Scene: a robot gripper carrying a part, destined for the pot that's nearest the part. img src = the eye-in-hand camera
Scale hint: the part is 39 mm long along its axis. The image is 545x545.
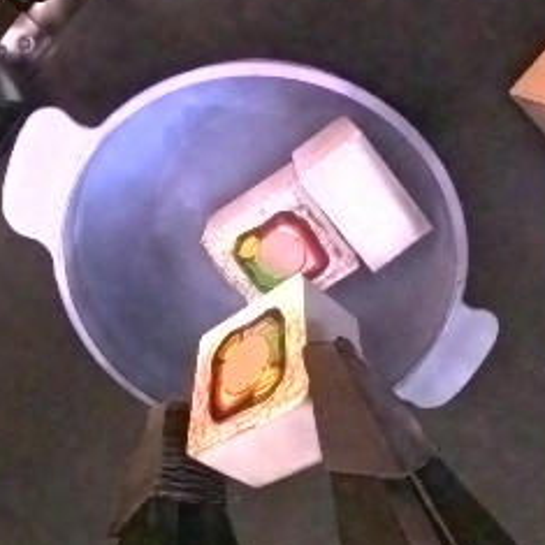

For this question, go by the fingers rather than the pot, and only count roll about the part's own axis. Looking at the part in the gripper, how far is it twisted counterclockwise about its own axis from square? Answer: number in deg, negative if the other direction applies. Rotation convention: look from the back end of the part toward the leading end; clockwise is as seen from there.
5

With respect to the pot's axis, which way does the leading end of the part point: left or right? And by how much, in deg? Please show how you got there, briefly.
Leading end at [276, 326]
30 mm back along its center line: [276, 419]
If it were straight, that would be at [275, 396]
The difference has a component of 2.4 px right
At about 4.4 px/mm, that's 2.4 / 4.4 = 0.5 mm
Its back end leans asin(0.5 / 30) = 1° that way, so its leading end points left
So: left, 1°

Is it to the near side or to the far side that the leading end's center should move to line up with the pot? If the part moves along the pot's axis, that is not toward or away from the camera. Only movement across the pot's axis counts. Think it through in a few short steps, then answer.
Leading end at [276, 326], pot at [258, 281]
Gap along the axis ≈ 10.4 mm
Pushed straight in, it lands at [276, 306]
Its miss has a component of 24.8 px to the far side
Scale that way ≈ 3.08 px/mm
Offset = 24.8 / 3.08 = 8.1 mm
So: near side

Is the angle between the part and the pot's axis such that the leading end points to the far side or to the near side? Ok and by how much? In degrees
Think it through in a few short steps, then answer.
If it were straight, the part would be seen about 32° from end-on
It's seen about 47° from end-on
Its back end leans 47 - 32 = 15° to the far side, so its leading end points to the near side
So: near side, 15°
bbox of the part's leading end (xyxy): [200, 269, 355, 372]
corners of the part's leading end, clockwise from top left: [200, 336], [301, 269], [355, 313], [256, 372]
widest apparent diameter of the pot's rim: 393 px
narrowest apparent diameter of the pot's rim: 352 px
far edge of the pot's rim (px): [253, 432]
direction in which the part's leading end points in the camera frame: [0.00, -0.52, 0.85]
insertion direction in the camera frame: [0.01, -0.29, 0.96]
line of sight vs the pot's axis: 28°
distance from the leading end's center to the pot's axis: 9.8 mm
